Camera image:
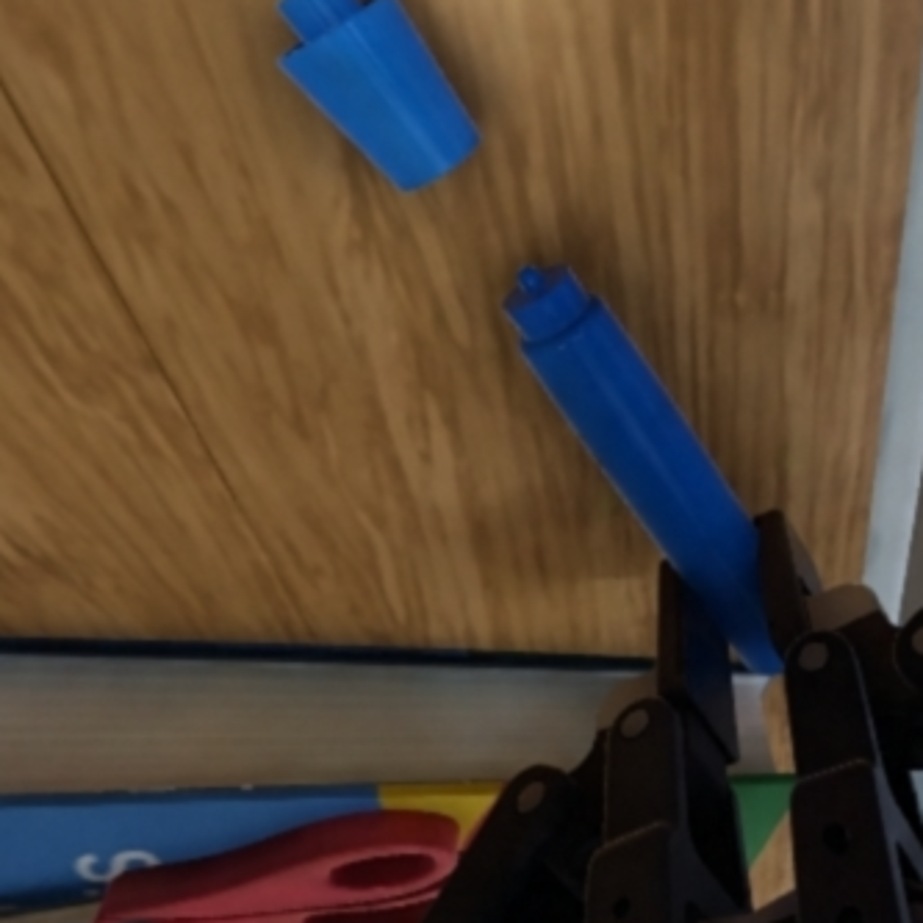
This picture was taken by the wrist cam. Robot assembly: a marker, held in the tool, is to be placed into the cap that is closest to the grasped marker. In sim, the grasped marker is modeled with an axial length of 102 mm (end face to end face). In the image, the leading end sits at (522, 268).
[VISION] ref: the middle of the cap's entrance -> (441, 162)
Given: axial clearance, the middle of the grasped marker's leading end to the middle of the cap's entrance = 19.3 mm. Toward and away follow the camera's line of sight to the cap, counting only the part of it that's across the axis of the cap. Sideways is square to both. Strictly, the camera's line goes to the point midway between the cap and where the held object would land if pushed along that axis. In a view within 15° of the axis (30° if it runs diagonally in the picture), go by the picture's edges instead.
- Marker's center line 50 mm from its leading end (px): (669, 480)

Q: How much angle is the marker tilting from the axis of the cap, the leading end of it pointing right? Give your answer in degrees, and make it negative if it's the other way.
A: 3

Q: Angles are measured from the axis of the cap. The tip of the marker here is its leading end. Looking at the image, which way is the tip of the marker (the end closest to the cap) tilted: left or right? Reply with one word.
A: right

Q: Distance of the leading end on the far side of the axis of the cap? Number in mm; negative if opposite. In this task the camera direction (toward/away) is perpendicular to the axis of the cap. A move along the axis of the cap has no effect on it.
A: -4
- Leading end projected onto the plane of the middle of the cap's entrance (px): (444, 167)
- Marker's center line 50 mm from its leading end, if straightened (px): (672, 460)

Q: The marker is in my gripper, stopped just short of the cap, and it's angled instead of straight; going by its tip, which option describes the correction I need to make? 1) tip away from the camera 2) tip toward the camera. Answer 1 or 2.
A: 2
